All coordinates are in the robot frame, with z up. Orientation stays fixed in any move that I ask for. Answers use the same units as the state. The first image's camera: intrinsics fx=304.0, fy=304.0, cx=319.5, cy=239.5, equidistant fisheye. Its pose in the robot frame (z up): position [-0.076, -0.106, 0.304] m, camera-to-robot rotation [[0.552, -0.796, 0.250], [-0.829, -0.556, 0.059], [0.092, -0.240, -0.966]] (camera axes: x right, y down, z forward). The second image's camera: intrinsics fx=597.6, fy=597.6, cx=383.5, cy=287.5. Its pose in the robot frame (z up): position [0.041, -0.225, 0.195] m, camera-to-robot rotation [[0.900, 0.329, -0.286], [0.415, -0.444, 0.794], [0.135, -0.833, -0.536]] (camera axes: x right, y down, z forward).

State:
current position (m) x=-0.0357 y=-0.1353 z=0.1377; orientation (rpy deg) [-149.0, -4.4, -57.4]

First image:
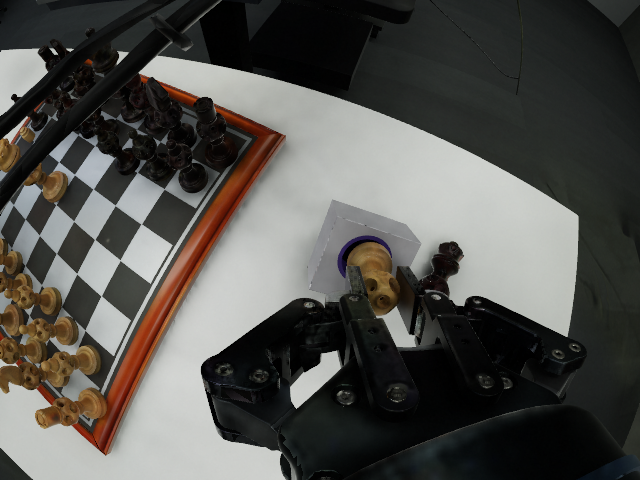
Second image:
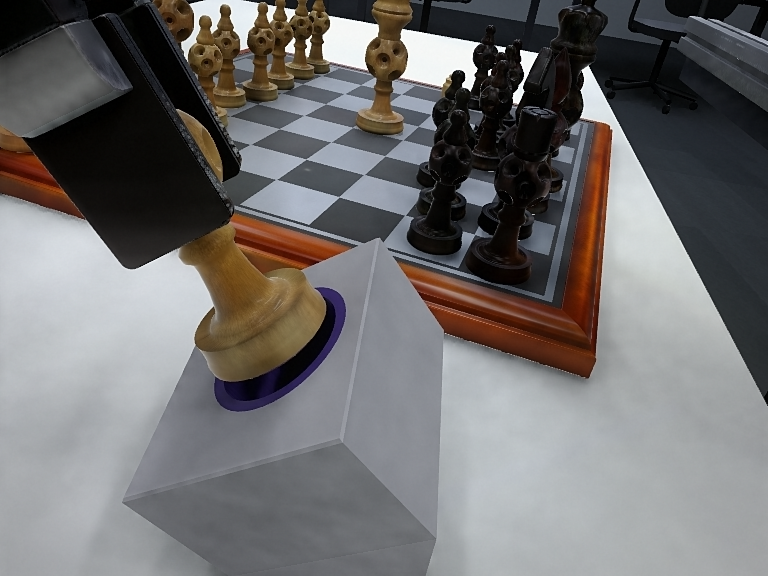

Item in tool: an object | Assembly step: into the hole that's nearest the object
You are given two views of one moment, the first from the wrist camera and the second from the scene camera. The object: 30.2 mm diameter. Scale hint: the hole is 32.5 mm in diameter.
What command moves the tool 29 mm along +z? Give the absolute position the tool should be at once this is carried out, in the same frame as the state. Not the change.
x=-0.0357 y=-0.1353 z=0.1667
